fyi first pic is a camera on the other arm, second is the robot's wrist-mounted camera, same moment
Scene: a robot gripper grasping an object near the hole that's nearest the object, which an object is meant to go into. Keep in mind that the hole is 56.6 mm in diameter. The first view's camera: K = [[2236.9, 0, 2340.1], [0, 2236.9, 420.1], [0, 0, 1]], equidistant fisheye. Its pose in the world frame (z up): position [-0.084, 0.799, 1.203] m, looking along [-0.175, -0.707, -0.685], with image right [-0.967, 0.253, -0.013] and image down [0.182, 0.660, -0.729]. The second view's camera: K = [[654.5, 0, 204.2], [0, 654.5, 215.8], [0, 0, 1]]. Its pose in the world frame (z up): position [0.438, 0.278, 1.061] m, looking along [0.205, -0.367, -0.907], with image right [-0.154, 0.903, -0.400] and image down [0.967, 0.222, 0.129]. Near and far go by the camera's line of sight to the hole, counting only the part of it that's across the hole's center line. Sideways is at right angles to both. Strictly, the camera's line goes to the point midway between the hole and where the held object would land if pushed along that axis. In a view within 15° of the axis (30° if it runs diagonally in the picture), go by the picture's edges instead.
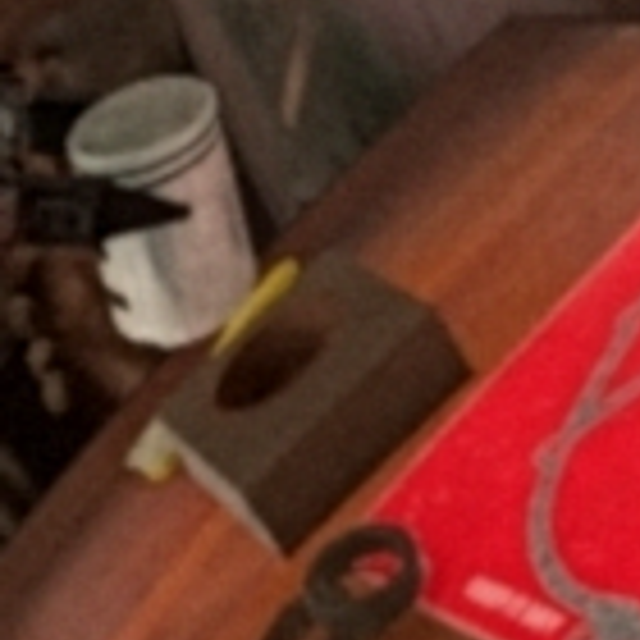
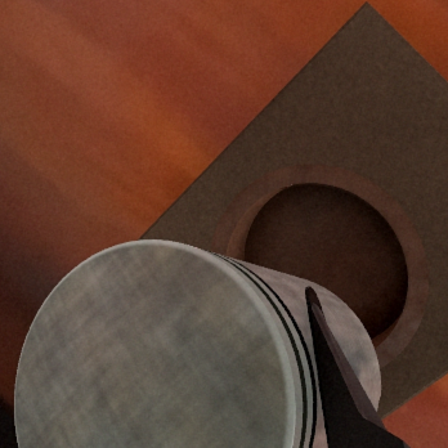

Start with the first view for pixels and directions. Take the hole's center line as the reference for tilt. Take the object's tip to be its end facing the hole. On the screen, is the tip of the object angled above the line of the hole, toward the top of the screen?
No
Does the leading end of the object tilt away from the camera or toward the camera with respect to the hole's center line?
Away
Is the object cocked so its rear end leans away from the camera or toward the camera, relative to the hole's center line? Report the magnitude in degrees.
Toward, 8 degrees
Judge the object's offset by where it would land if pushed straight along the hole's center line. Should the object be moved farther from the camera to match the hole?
No
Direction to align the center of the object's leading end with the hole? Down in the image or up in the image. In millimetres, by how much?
Up, 16 mm
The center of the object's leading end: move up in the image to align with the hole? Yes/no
Yes
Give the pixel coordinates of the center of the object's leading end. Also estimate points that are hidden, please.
[187, 300]
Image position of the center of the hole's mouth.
[274, 355]
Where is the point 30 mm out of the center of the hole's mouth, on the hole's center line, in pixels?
[232, 287]
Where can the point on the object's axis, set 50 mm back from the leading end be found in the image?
[153, 169]
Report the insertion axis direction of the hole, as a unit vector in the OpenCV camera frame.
[0.01, 0.73, 0.68]
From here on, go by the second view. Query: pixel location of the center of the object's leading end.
[274, 380]
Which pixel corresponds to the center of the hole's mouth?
[311, 275]
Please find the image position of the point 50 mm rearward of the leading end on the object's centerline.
[188, 392]
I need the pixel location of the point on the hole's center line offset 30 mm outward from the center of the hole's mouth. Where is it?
[282, 299]
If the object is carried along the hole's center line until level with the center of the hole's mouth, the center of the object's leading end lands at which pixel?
[305, 343]
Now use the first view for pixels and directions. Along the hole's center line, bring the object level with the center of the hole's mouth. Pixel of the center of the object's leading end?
[232, 371]
